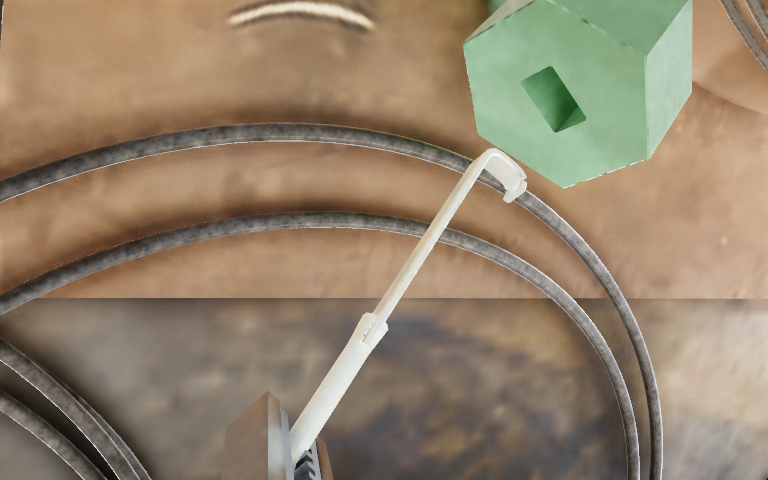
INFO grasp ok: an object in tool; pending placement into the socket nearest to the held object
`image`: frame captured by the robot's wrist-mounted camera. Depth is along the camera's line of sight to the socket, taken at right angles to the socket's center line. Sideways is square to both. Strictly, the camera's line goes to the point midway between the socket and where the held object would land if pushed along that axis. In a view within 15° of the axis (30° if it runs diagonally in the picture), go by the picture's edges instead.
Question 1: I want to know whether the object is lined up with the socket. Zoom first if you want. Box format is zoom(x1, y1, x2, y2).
zoom(340, 0, 660, 320)
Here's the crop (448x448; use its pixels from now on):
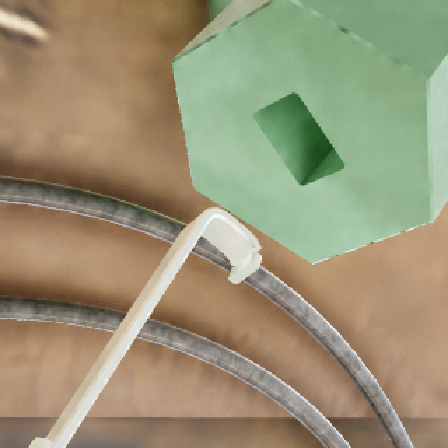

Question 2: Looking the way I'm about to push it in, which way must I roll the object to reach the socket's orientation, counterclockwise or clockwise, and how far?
Clockwise, 13.5°.

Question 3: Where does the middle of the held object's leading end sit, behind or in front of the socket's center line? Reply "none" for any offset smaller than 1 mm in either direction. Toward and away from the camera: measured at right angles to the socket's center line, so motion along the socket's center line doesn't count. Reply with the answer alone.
Behind

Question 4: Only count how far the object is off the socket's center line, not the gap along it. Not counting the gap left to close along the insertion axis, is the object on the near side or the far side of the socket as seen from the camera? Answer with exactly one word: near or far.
far

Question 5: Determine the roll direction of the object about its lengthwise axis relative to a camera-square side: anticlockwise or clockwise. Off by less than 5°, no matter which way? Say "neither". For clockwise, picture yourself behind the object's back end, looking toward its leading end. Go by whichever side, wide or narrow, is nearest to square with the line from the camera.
Clockwise

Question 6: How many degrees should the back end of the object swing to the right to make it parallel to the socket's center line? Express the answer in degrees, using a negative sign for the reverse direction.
-5.6

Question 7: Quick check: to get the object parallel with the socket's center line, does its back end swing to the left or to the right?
Left

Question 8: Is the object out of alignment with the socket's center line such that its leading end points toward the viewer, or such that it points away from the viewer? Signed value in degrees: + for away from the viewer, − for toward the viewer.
-3.4

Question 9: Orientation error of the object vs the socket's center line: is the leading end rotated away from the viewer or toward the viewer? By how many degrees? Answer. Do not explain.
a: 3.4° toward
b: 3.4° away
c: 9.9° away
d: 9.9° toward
a

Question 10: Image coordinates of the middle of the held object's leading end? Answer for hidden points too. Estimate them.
(230, 231)

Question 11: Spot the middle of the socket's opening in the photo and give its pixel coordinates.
(298, 140)

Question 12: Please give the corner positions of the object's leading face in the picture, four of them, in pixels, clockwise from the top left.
(195, 221), (218, 201), (265, 242), (241, 260)

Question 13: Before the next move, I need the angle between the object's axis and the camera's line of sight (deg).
48.1°

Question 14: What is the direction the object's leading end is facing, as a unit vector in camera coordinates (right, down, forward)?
[0.48, -0.69, 0.55]

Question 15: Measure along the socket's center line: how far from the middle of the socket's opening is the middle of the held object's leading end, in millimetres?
31.8 mm

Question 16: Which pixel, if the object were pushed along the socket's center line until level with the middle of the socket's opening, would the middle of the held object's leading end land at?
(297, 149)

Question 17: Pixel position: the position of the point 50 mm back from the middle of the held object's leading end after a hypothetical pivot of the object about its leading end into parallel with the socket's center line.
(98, 393)
